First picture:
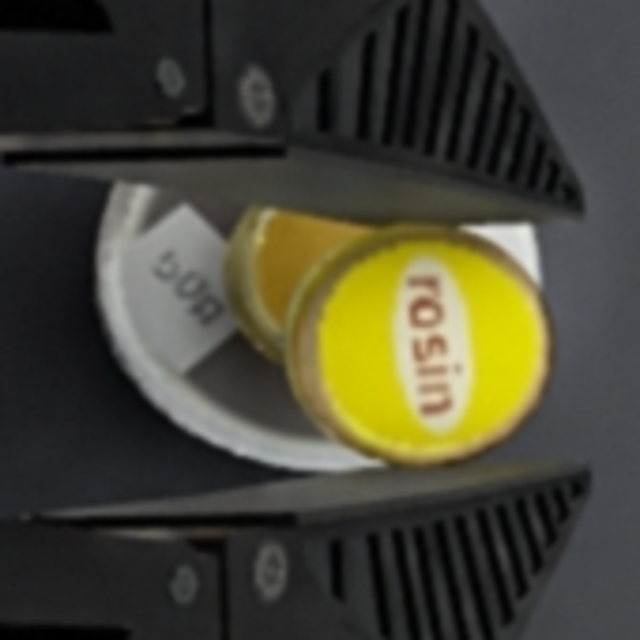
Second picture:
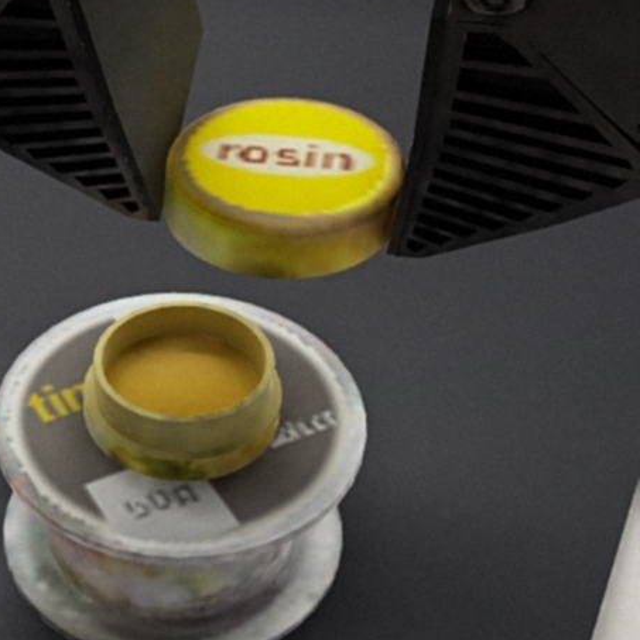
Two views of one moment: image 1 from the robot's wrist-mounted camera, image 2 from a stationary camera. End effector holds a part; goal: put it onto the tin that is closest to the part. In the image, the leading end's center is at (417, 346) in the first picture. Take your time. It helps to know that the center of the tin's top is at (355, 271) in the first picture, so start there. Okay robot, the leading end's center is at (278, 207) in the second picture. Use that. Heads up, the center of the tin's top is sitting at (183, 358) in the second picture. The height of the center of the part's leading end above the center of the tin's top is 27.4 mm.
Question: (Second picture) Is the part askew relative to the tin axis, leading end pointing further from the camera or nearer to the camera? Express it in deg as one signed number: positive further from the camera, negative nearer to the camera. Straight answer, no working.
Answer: -1
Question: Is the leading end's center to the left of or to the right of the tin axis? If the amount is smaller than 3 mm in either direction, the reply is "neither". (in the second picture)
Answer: Right
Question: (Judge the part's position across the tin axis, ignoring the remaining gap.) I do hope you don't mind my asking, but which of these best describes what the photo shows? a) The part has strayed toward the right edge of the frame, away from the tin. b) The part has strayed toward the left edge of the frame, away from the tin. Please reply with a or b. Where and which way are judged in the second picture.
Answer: a
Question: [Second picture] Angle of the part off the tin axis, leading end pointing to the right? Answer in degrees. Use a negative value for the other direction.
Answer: -1
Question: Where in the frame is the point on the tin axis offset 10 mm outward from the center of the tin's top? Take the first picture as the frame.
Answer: (368, 266)
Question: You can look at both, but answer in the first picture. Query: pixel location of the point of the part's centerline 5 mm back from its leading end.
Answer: (426, 345)
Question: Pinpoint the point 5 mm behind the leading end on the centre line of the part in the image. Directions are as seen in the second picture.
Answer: (282, 175)
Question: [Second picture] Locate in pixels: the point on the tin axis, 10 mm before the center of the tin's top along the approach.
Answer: (185, 307)
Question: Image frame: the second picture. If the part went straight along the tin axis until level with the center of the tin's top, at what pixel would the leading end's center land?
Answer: (260, 359)
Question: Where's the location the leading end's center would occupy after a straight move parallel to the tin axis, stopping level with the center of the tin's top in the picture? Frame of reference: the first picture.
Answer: (378, 351)
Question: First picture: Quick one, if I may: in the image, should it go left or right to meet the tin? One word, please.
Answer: left
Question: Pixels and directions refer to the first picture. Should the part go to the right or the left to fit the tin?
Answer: It should go to the left.
